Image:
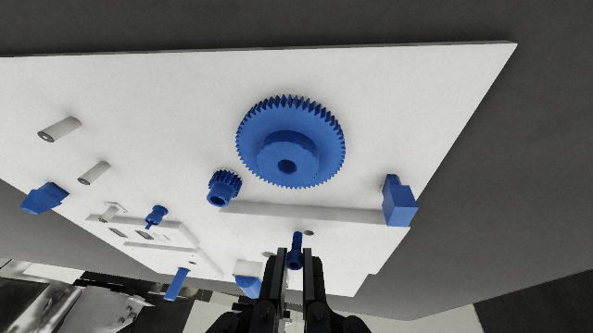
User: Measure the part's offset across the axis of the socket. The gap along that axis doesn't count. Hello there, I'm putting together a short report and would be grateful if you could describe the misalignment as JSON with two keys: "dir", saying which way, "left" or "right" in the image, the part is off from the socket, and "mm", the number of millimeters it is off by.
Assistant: {"dir": "left", "mm": 9.0}
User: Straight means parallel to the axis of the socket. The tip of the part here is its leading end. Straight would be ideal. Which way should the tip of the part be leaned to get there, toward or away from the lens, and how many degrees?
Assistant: Toward the lens, 15°
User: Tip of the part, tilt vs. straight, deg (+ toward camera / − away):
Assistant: -15°
